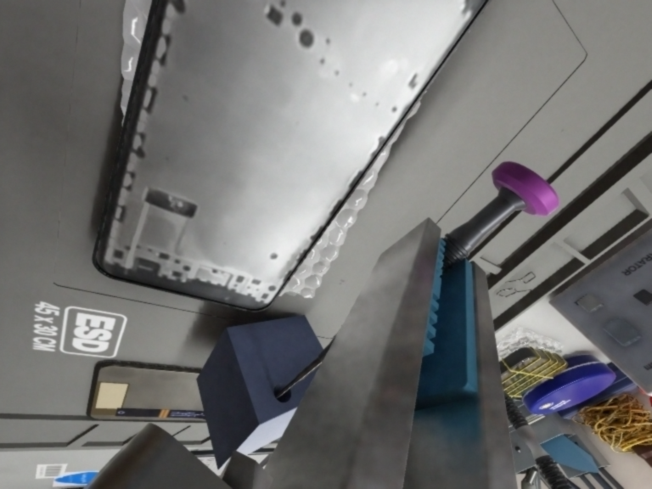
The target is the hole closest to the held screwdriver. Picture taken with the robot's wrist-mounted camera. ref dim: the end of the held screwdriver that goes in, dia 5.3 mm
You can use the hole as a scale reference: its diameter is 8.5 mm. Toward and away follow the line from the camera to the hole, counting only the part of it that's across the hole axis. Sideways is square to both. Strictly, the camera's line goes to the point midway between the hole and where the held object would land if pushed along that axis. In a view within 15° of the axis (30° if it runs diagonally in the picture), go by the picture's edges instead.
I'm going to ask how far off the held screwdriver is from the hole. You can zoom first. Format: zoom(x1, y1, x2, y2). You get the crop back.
zoom(240, 320, 340, 420)
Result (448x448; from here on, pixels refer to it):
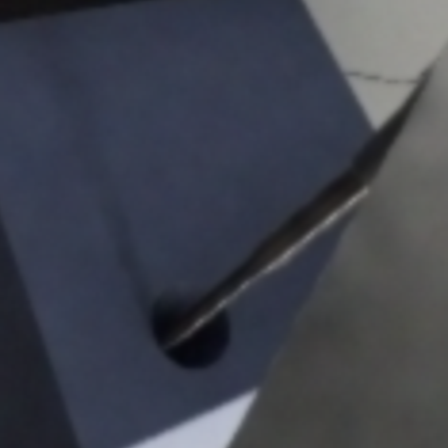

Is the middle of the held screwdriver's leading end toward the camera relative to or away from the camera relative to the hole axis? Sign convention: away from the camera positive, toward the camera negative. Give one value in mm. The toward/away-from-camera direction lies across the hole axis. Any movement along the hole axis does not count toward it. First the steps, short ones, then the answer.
Leading end at (161, 344), hole at (191, 324)
Gap along the axis ≈ 0.3 mm
Pushed straight in, it lands at (160, 346)
Its miss has a component of 38.0 px toward the camera
Scale that way ≈ 9.45 px/mm
Offset = 38.0 / 9.45 = 4.0 mm
Final answer: -4.0

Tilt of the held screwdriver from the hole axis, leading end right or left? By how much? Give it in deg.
left, 7°

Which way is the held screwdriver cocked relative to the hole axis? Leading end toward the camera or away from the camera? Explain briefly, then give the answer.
If it were straight, the held screwdriver would be seen about 35° from end-on
It's seen about 46° from end-on
Its back end leans 46 - 35 = 11° away from the camera, so its leading end points toward the camera
Final answer: toward

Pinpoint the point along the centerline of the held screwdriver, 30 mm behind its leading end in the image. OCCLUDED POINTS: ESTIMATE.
(368, 172)

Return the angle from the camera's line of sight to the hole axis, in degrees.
36°

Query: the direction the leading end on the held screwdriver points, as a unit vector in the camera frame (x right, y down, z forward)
[-0.66, 0.68, 0.30]
